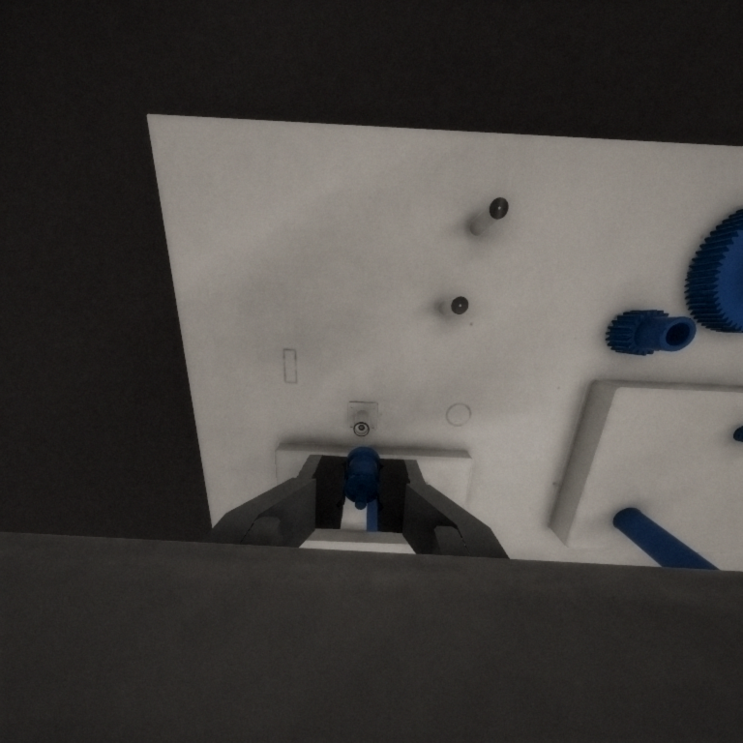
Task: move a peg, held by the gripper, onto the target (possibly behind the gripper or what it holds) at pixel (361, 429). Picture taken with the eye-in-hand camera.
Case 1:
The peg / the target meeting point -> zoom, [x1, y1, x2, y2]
[290, 400, 420, 530]
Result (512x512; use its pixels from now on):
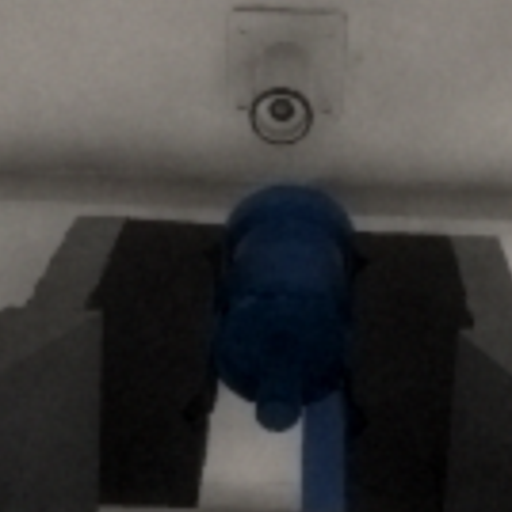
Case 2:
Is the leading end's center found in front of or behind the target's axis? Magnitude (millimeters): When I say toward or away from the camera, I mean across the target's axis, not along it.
2.2 mm behind
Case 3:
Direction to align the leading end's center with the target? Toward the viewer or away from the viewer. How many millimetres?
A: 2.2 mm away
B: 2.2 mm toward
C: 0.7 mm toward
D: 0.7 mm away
B
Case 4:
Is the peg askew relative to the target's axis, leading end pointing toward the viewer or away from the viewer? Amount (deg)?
0°
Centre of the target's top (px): (280, 118)
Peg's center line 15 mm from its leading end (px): (281, 348)
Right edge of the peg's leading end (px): (358, 247)
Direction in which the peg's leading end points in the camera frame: [0.01, -0.23, 0.97]
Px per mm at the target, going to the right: 7.6
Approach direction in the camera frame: [0.00, -0.23, 0.97]
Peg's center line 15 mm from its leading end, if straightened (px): (283, 348)
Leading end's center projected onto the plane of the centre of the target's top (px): (295, 134)
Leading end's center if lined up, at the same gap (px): (270, 223)
